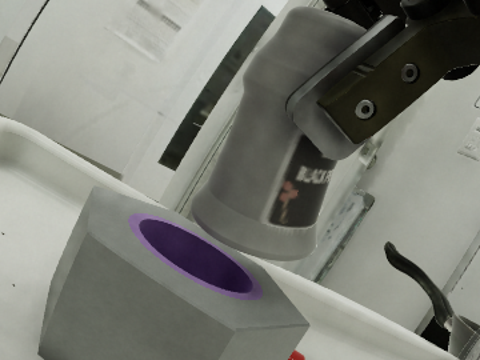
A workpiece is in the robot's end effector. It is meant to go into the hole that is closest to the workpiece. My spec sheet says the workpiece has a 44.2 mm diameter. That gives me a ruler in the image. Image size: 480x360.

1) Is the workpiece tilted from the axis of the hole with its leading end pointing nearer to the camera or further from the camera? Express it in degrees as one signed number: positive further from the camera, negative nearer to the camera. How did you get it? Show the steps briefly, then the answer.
If it were straight, the workpiece would be seen about 82° from end-on
It's seen about 66° from end-on
Its tail end leans 82 - 66 = 16° nearer to the camera, so its leading end points further from the camera
Answer: 16

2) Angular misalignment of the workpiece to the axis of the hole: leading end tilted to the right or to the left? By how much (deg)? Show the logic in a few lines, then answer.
Leading end at [253, 224]
50 mm back along its center line: [309, 82]
If it were straight, that would be at [333, 99]
The difference has a component of 29.8 px to the left
At about 3.12 px/mm, that's 29.8 / 3.12 = 9.6 mm
Its tail end leans asin(9.6 / 50) = 11° that way, so its leading end points to the right
Answer: right, 11 deg
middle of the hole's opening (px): [197, 254]
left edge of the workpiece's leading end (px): [192, 200]
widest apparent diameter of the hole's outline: 131 px
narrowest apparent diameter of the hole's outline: 36 px
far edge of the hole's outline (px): [206, 242]
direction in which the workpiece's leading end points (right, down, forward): [-0.39, 0.85, 0.36]
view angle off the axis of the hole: 74 deg
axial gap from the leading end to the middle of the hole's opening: 19.8 mm
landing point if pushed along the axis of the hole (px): [223, 273]
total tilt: 19 deg
